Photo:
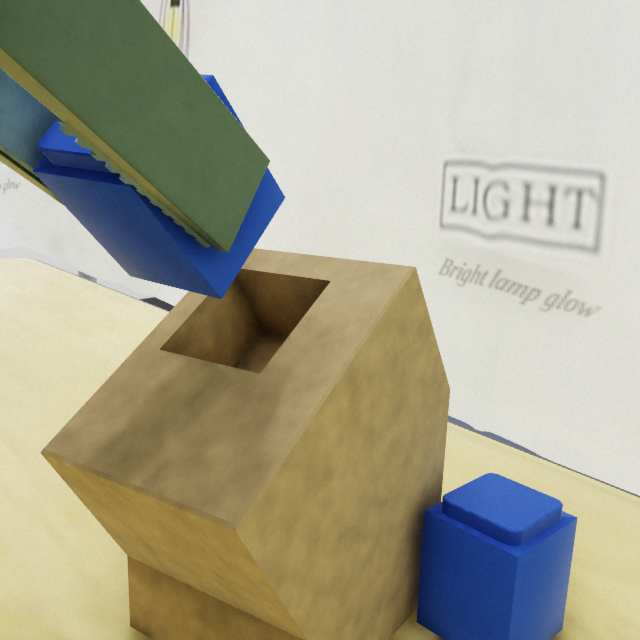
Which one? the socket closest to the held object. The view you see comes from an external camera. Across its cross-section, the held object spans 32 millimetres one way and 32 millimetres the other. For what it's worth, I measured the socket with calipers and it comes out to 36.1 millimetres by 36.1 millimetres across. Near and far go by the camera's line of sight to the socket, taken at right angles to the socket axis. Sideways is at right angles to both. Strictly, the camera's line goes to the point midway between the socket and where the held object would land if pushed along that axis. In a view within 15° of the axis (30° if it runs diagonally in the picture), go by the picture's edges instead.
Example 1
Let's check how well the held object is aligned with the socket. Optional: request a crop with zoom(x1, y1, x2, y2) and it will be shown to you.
zoom(40, 100, 400, 460)
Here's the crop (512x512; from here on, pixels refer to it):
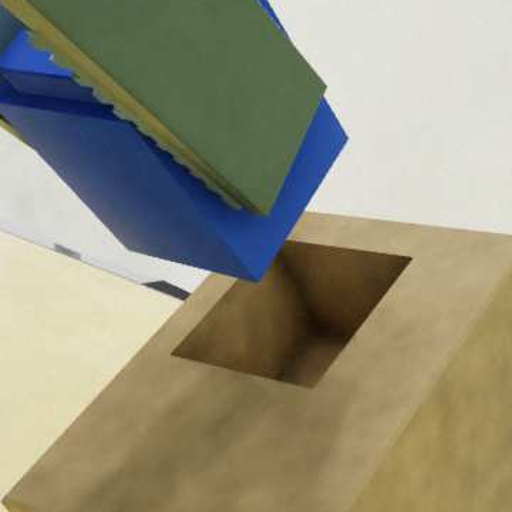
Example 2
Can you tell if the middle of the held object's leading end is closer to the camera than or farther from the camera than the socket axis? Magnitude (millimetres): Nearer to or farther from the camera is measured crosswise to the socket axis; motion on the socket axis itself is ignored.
0.2 mm farther
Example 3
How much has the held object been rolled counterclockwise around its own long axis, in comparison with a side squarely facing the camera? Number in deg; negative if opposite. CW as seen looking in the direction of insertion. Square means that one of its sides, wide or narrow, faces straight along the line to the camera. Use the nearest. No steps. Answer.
30
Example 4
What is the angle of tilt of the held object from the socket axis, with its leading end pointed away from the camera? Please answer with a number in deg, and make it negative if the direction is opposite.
10
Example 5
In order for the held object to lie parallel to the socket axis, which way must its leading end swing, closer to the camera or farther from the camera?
Closer
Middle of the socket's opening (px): (291, 306)
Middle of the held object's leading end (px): (237, 195)
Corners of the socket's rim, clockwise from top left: (274, 238), (413, 257), (312, 389), (169, 355)
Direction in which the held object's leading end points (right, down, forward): [0.36, 0.55, 0.75]
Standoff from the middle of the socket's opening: 26.7 mm
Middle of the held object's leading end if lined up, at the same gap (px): (237, 196)
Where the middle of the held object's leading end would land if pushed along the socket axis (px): (291, 305)
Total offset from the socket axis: 0.2 mm
